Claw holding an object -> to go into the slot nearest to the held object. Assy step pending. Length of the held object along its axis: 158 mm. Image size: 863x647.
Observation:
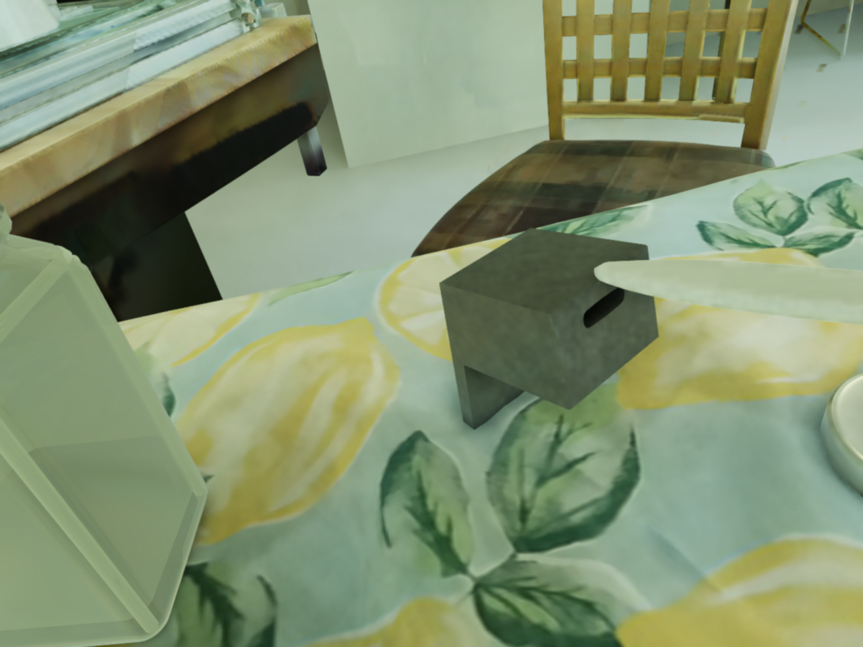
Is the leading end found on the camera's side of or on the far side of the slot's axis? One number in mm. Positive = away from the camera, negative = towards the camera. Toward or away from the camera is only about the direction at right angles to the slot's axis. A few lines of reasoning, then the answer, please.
Leading end at (595, 270), slot at (604, 306)
Gap along the axis ≈ 1.1 mm
Pushed straight in, it lands at (591, 269)
Its miss has a component of 22.2 px towards the camera
Scale that way ≈ 3.08 px/mm
Offset = 22.2 / 3.08 = 7.2 mm
Answer: -7.2
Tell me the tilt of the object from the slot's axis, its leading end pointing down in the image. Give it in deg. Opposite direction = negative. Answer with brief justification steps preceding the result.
Leading end at (595, 270)
30 mm back along its center line: (755, 287)
If it were straight, that would be at (746, 300)
The difference has a component of 14.2 px up in the image
At about 6.34 px/mm, that's 14.2 / 6.34 = 2.2 mm
Its back end leans asin(2.2 / 30) = 4° that way, so its leading end points down in the image
Answer: 4
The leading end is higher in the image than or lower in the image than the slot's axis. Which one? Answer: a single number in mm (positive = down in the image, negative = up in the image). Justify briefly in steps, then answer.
Leading end at (595, 270), slot at (604, 306)
Gap along the axis ≈ 1.1 mm
Pushed straight in, it lands at (591, 269)
Its miss has a component of 33.6 px up in the image
Scale that way ≈ 5.0 px/mm
Offset = 33.6 / 5.0 = 6.7 mm
Answer: -6.7
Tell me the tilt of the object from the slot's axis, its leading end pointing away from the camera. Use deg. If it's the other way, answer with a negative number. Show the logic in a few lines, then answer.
If it were straight, the object would be seen about 52° from end-on
It's seen about 57° from end-on
Its back end leans 57 - 52 = 5° away from the camera, so its leading end points towards the camera
Answer: -5
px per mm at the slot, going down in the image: 4.9
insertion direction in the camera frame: [-0.60, -0.22, 0.77]
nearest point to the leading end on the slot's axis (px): (608, 307)
